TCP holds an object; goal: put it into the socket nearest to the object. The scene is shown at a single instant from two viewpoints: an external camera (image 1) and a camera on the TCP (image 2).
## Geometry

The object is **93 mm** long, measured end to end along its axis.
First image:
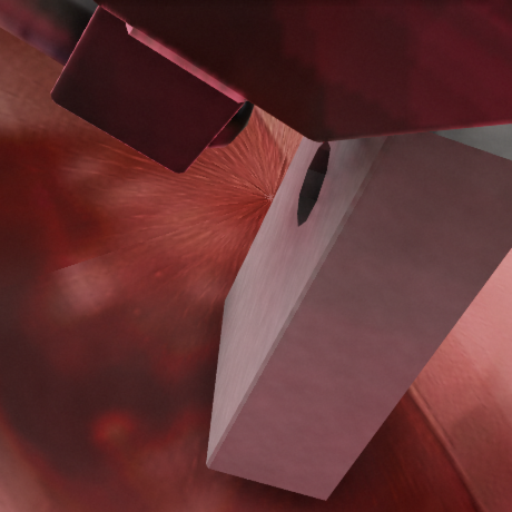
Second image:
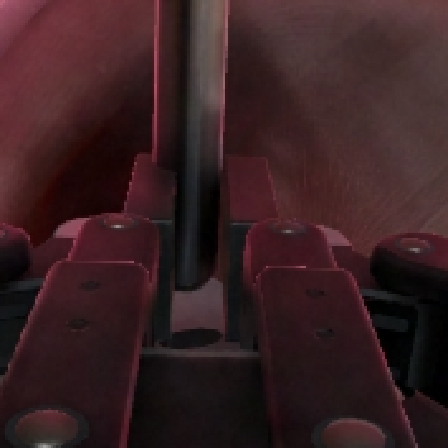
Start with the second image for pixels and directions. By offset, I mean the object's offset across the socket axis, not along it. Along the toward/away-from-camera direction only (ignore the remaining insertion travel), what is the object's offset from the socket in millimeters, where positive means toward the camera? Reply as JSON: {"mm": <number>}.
{"mm": 8.0}
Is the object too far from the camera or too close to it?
Too close to the camera, by 8.0 mm.
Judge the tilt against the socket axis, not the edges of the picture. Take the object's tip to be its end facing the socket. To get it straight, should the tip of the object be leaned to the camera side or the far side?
Lean it 11° to the camera side.
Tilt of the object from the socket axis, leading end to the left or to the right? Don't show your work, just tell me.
left
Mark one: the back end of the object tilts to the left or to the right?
right
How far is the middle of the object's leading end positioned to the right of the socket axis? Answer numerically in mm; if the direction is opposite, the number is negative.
-0.3
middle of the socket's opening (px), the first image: [312, 183]
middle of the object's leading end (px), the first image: [247, 124]
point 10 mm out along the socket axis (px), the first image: [252, 163]
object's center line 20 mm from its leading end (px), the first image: [129, 51]
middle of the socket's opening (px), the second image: [190, 338]
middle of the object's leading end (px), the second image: [183, 288]
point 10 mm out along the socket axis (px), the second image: [185, 294]
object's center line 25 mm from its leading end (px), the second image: [187, 171]
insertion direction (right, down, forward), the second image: [0.10, 0.97, 0.21]
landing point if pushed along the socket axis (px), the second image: [190, 350]
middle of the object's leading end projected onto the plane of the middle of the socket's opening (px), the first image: [332, 153]
